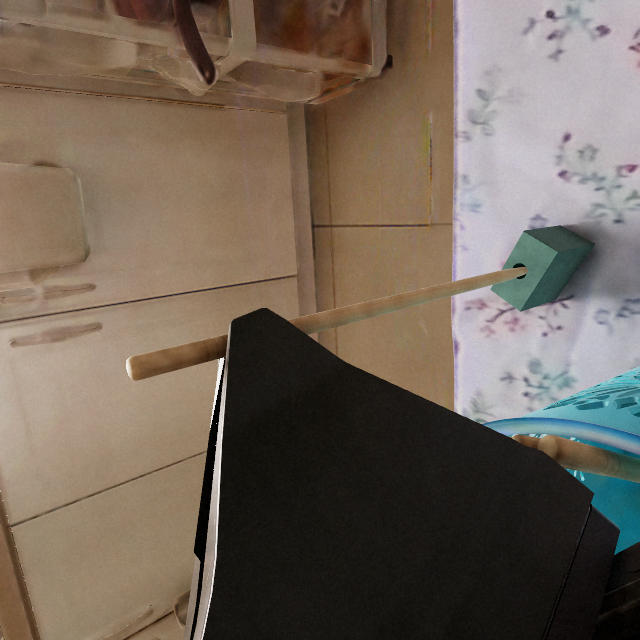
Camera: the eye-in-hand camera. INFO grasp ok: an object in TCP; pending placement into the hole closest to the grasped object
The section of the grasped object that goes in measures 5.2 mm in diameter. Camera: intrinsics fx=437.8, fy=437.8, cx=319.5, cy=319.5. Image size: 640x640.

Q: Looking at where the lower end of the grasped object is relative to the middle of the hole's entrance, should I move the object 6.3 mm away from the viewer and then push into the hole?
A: No. Swing the object's tail end 4 deg away from the viewer, pivoting on its leading end. Then make that move, and slide it straight in.
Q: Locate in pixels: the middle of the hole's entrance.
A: [519, 271]
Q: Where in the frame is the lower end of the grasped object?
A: [524, 270]
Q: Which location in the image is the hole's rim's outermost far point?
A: [511, 272]
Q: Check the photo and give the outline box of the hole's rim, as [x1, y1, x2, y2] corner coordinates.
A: [511, 263, 527, 279]
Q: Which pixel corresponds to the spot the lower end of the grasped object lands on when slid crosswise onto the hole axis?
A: [513, 272]
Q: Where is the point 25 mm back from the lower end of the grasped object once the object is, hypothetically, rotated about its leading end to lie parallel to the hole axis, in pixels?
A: [496, 277]
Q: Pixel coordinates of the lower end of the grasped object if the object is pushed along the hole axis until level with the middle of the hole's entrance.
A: [531, 268]
